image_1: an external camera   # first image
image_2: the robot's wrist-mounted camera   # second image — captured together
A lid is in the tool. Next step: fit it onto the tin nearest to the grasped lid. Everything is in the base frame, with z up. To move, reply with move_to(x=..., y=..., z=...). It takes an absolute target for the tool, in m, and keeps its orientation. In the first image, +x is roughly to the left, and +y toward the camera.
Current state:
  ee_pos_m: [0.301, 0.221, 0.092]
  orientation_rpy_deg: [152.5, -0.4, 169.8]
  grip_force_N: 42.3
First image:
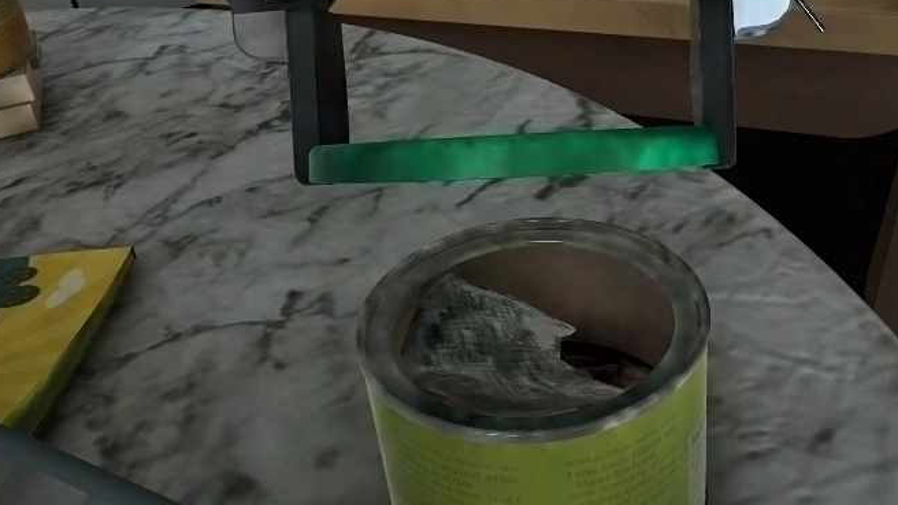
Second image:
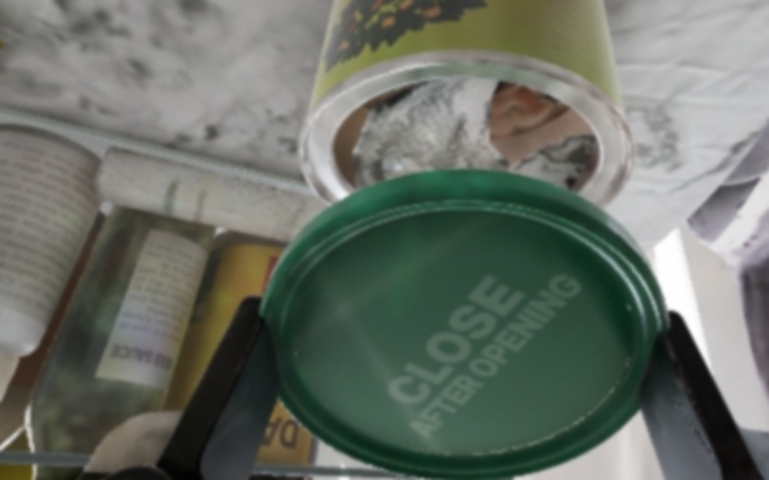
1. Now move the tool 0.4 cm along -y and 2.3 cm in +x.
move_to(x=0.324, y=0.217, z=0.092)
